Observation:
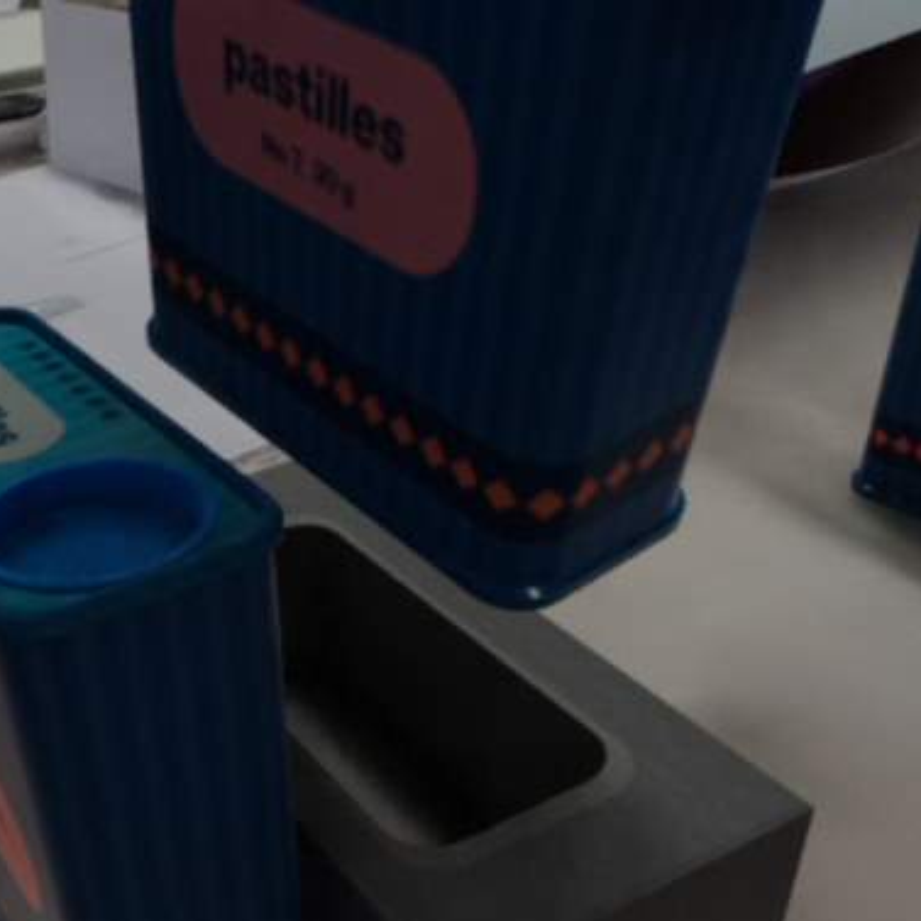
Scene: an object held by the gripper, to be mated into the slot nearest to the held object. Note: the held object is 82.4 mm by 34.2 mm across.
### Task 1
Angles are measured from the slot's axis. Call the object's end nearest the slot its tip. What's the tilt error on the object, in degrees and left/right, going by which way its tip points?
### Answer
4° left
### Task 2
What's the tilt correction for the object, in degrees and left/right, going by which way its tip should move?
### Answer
4° right
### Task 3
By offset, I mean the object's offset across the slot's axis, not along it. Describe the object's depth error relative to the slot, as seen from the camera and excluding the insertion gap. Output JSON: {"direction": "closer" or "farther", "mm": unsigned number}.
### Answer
{"direction": "farther", "mm": 2.7}
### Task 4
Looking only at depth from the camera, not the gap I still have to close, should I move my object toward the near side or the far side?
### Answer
Toward the near side.
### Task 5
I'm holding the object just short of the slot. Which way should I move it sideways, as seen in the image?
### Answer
Left.
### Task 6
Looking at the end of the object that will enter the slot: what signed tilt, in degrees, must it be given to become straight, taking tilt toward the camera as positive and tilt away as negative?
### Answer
9°
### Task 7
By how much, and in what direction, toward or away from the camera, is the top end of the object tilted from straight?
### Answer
9° toward the camera
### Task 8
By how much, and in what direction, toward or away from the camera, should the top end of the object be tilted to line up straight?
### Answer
9° away from the camera
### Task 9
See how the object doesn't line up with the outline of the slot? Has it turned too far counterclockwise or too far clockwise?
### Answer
counterclockwise
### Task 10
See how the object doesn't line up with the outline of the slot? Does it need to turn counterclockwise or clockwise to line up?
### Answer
clockwise
